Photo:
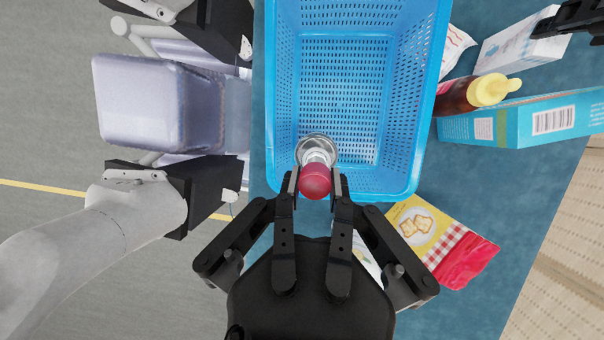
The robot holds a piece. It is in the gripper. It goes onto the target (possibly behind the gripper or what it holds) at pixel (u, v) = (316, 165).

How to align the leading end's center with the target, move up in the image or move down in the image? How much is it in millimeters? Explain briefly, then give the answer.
Leading end at (315, 175), target at (316, 165)
Gap along the axis ≈ 9.9 mm
Pushed straight on, it lands at (315, 173)
Its miss has a component of 7.2 px down in the image
Scale that way ≈ 0.96 px/mm
Offset = 7.2 / 0.96 = 7.5 mm
So: 7.5 mm up

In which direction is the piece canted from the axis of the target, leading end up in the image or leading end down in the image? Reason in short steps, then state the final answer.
Leading end at (315, 175)
20 mm back along its center line: (314, 186)
If it were straight, that would be at (315, 181)
The difference has a component of 5.7 px down in the image
At about 1.1 px/mm, that's 5.7 / 1.1 = 5.2 mm
Its tail end leans asin(5.2 / 20) = 15° that way, so its leading end points up in the image
So: up
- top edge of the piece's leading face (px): (315, 161)
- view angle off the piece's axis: 30°
